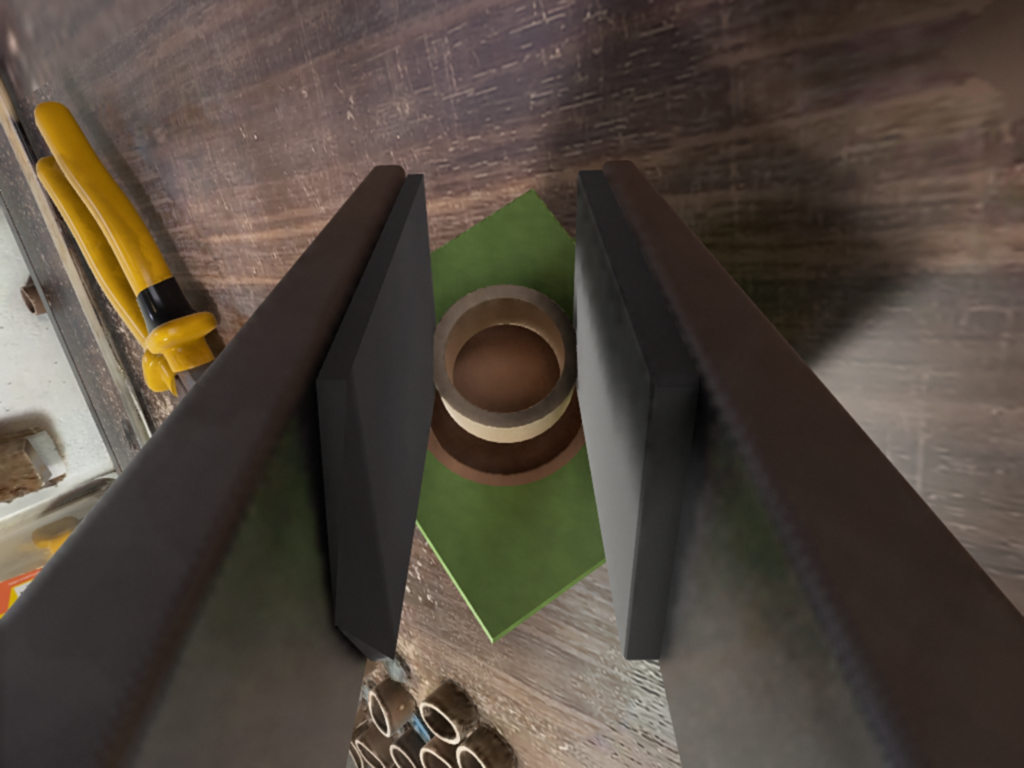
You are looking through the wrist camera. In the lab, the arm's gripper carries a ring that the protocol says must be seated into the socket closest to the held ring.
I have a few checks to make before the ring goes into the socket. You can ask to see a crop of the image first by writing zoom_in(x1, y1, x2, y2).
zoom_in(350, 250, 720, 620)
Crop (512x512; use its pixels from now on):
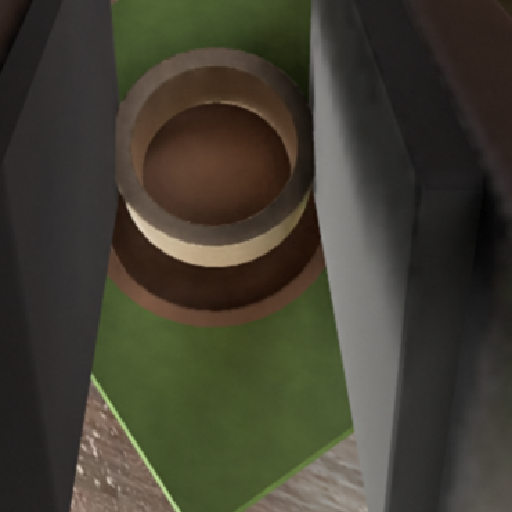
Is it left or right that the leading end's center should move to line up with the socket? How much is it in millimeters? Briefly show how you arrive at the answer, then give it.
Leading end at [216, 174], socket at [213, 194]
Gap along the axis ≈ 2.9 mm
Pushed straight in, it lands at [217, 180]
Its miss has a component of 3.6 px right
Scale that way ≈ 8.95 px/mm
Offset = 3.6 / 8.95 = 0.4 mm
Answer: 0.4 mm left
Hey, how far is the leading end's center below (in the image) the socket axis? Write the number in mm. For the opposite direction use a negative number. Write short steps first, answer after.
Leading end at [216, 174], socket at [213, 194]
Gap along the axis ≈ 2.9 mm
Pushed straight in, it lands at [217, 180]
Its miss has a component of 14.0 px up in the image
Scale that way ≈ 8.72 px/mm
Offset = 14.0 / 8.72 = 1.6 mm
Answer: -1.6
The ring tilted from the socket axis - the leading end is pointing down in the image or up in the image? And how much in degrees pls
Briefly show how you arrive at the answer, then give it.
Leading end at [216, 174]
10 mm back along its center line: [214, 146]
If it were straight, that would be at [213, 149]
The difference has a component of 2.6 px up in the image
At about 9.76 px/mm, that's 2.6 / 9.76 = 0.3 mm
Its rear end leans asin(0.3 / 10) = 2° that way, so its leading end points down in the image
Answer: 2° down
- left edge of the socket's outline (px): [97, 195]
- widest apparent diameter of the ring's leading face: 189 px
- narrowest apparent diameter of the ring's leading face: 181 px
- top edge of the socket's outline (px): [214, 84]
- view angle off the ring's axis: 16°
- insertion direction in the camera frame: [0.02, 0.23, 0.97]
